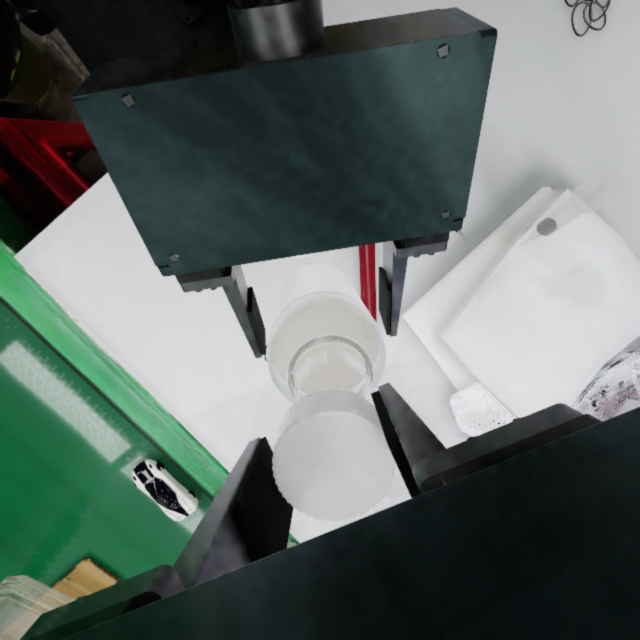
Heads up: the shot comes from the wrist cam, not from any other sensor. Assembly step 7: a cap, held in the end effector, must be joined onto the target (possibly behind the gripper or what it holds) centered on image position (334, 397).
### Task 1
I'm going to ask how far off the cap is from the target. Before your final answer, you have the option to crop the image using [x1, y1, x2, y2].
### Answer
[210, 310, 420, 520]
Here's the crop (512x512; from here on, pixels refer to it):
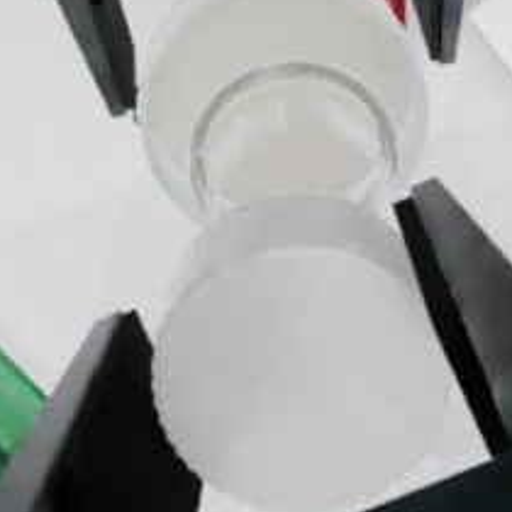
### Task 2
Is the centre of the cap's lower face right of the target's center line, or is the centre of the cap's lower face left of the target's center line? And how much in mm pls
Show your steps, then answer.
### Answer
Leading end at (298, 315), target at (302, 213)
Gap along the axis ≈ 28.2 mm
Pushed straight on, it lands at (285, 224)
Its miss has a component of 18.9 px left
Scale that way ≈ 5.86 px/mm
Offset = 18.9 / 5.86 = 3.2 mm
Answer: 3.2 mm left
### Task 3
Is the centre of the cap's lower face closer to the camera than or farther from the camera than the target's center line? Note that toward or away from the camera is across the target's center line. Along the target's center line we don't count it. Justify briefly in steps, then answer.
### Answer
Leading end at (298, 315), target at (302, 213)
Gap along the axis ≈ 28.2 mm
Pushed straight on, it lands at (285, 224)
Its miss has a component of 7.4 px farther from the camera
Scale that way ≈ 5.3 px/mm
Offset = 7.4 / 5.3 = 1.4 mm
Answer: Farther
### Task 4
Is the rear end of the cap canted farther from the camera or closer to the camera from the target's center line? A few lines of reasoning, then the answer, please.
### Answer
If it were straight, the cap would be seen about 33° from end-on
It's seen about 26° from end-on
Its rear end leans 33 - 26 = 7° closer to the camera, so its leading end points farther from the camera
Answer: Closer
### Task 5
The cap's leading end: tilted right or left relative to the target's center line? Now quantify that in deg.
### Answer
2° right
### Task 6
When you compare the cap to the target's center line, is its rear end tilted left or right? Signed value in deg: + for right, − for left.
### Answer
-2
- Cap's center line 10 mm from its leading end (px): (300, 349)
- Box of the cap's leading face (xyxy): [165, 187, 431, 438]
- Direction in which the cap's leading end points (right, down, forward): [0.00, -0.16, 0.99]
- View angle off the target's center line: 27°
